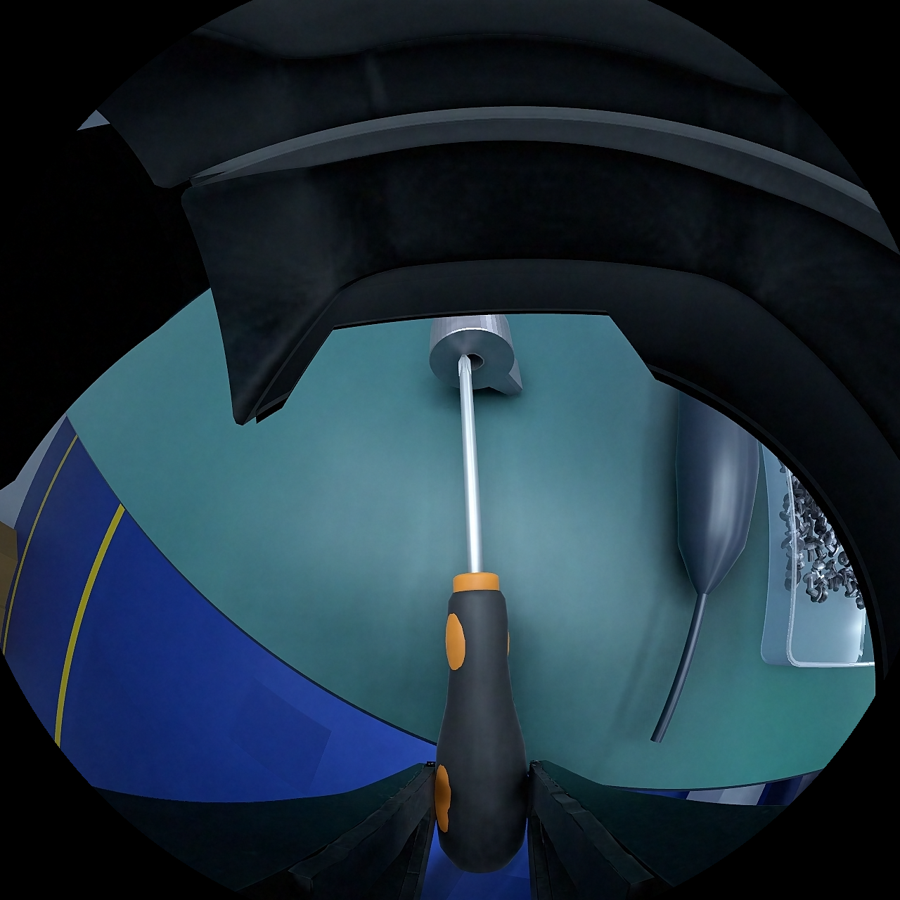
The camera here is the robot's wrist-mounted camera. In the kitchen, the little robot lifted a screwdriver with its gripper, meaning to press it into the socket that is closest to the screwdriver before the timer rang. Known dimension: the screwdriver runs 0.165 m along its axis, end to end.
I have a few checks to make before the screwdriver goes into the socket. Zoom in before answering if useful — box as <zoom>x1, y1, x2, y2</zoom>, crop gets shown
<zoom>390, 350, 490, 450</zoom>
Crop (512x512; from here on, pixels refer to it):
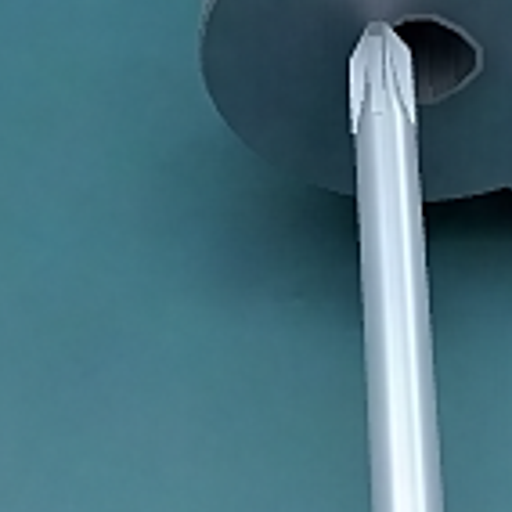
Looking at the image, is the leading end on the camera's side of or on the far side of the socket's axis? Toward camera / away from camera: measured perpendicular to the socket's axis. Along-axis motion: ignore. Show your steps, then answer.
Leading end at (378, 27), socket at (419, 60)
Gap along the axis ≈ 0.5 mm
Pushed straight in, it lands at (378, 22)
Its miss has a component of 39.6 px towards the camera
Scale that way ≈ 9.62 px/mm
Offset = 39.6 / 9.62 = 4.1 mm
So: Camera's side
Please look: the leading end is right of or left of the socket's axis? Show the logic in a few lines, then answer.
Leading end at (378, 27), socket at (419, 60)
Gap along the axis ≈ 0.5 mm
Pushed straight in, it lands at (378, 22)
Its miss has a component of 39.3 px left
Scale that way ≈ 13.45 px/mm
Offset = 39.3 / 13.45 = 2.9 mm
So: Left
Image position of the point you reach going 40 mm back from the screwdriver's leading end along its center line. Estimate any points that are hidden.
(406, 487)
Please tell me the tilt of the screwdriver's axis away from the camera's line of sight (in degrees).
42 deg
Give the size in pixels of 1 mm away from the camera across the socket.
9.4
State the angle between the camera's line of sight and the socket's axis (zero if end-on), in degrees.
44 deg
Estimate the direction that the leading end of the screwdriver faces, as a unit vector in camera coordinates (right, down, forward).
[-0.02, -0.85, 0.52]
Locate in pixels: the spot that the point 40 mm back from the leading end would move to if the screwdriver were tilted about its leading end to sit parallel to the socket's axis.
(396, 491)
